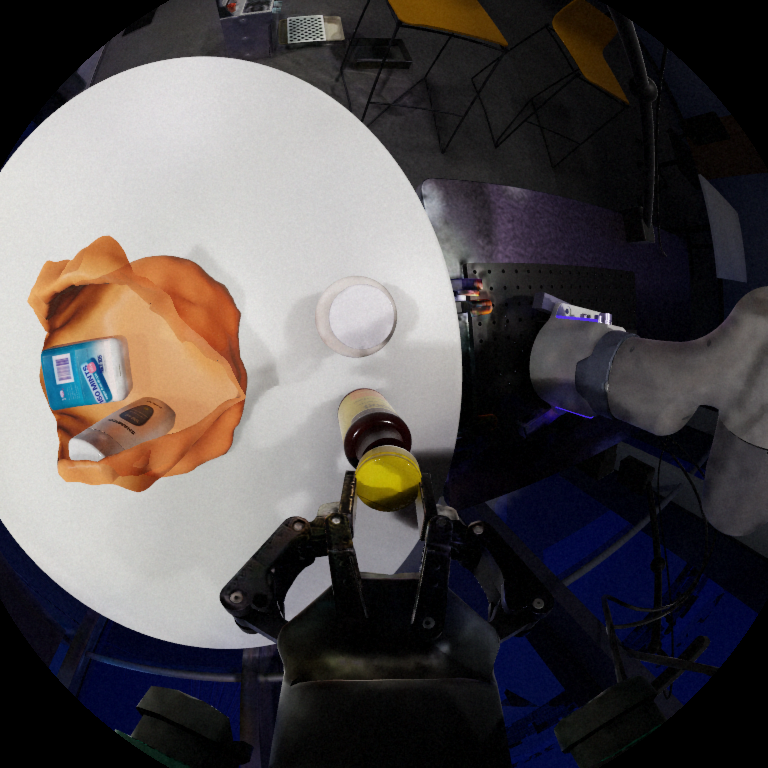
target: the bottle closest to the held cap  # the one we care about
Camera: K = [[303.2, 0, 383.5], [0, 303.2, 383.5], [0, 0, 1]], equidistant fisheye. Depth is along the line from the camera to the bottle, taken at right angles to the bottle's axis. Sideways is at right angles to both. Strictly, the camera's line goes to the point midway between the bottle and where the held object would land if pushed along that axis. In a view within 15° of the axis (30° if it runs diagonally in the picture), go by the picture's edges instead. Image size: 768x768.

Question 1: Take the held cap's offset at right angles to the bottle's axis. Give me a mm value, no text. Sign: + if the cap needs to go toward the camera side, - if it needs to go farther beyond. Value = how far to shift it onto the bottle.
5.0
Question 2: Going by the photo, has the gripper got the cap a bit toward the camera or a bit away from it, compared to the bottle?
A bit away from the camera, 5.0 mm.
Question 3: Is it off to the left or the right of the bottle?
left
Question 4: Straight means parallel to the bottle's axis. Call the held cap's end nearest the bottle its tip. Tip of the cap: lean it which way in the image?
Left
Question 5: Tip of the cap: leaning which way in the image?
Right
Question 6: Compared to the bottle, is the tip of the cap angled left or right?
Right.
